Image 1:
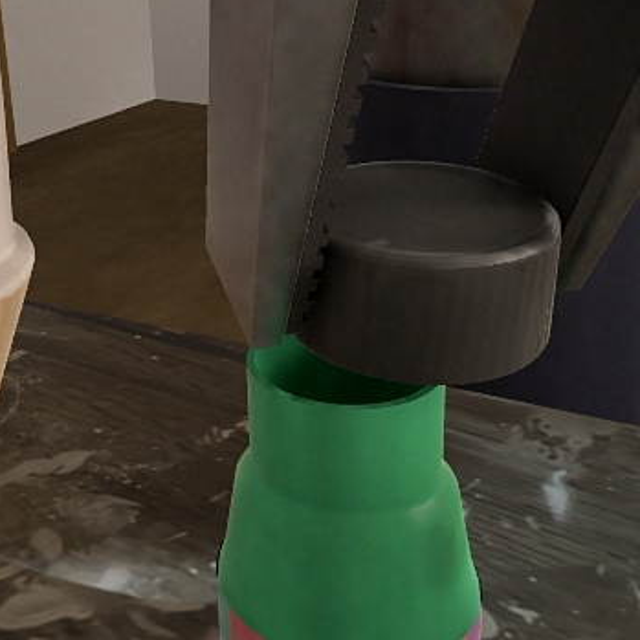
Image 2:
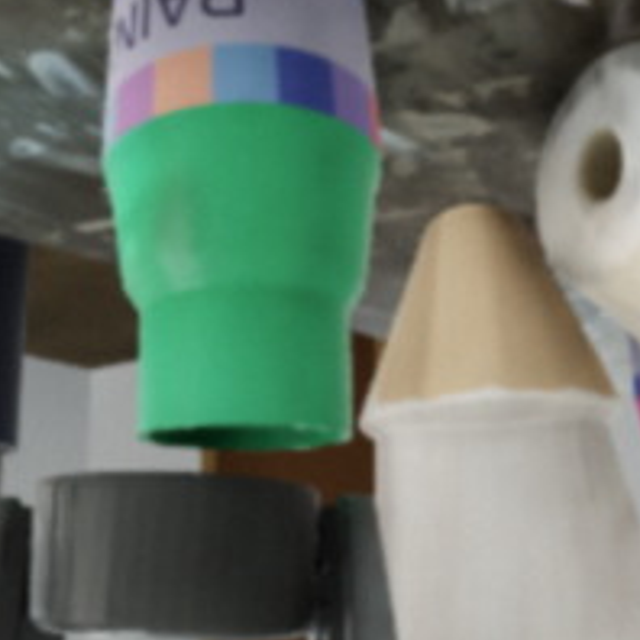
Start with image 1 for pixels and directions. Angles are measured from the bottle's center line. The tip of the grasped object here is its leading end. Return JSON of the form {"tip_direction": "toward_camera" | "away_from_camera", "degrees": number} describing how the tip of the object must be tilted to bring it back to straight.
{"tip_direction": "toward_camera", "degrees": 4}

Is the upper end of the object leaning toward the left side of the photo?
No

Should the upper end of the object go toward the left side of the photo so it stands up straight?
Yes

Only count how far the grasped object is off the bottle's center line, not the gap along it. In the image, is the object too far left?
No

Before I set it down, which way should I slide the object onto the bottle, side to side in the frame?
Left

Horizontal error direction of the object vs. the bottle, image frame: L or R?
R
